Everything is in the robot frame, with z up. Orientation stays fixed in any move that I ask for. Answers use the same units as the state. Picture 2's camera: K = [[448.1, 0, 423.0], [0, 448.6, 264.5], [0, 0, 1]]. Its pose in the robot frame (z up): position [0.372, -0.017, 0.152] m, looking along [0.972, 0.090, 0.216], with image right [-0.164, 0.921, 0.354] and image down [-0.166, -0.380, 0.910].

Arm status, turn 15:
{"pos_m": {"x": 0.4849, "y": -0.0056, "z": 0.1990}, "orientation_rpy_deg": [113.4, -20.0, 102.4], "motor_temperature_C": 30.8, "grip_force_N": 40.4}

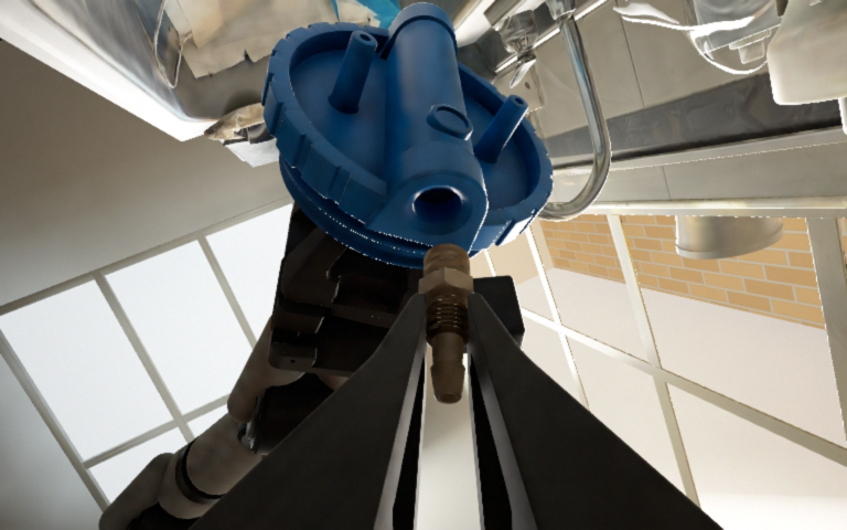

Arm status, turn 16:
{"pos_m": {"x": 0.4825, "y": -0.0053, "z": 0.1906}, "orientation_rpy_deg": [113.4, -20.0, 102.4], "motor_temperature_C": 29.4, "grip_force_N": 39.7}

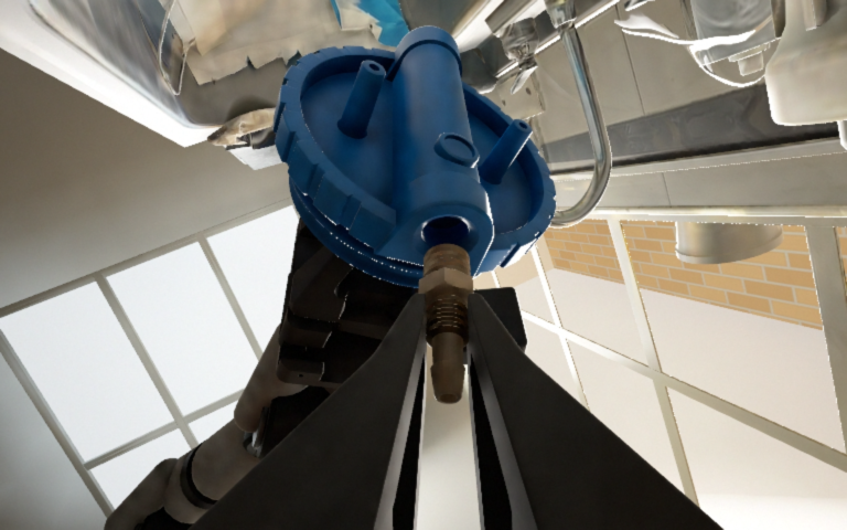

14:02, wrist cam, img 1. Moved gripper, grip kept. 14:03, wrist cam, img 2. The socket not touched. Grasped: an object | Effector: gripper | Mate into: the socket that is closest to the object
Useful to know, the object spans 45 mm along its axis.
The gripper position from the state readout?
{"x": 0.4825, "y": -0.0053, "z": 0.1906}
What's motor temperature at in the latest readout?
29.4 C
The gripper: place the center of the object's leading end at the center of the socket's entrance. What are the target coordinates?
{"x": 0.4816, "y": -0.0036, "z": 0.1847}
